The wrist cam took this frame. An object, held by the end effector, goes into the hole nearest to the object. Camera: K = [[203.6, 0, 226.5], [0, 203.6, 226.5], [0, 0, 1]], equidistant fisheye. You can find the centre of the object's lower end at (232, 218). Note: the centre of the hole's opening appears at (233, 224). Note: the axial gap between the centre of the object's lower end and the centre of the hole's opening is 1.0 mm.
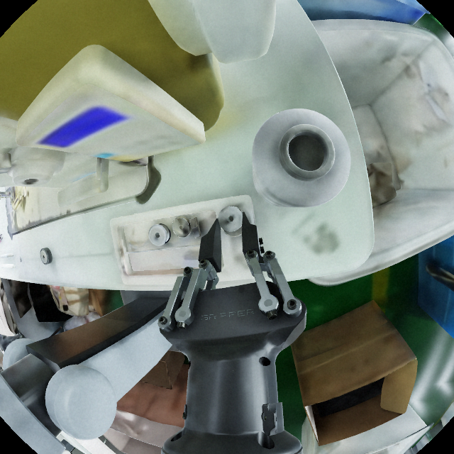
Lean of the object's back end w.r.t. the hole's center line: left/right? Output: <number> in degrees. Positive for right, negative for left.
-1
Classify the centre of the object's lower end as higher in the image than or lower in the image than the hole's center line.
higher
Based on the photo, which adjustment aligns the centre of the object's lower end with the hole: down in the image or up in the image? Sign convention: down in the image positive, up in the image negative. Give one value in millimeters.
6.1
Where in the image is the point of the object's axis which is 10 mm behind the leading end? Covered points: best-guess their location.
(230, 218)
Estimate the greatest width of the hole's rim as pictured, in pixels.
26 px
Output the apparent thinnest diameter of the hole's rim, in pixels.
26 px
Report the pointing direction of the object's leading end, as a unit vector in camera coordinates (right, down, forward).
[0.18, -0.10, 0.98]
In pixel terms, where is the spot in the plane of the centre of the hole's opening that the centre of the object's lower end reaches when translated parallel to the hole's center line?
(232, 218)
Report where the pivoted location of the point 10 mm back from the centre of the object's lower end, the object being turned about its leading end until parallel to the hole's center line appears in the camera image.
(230, 219)
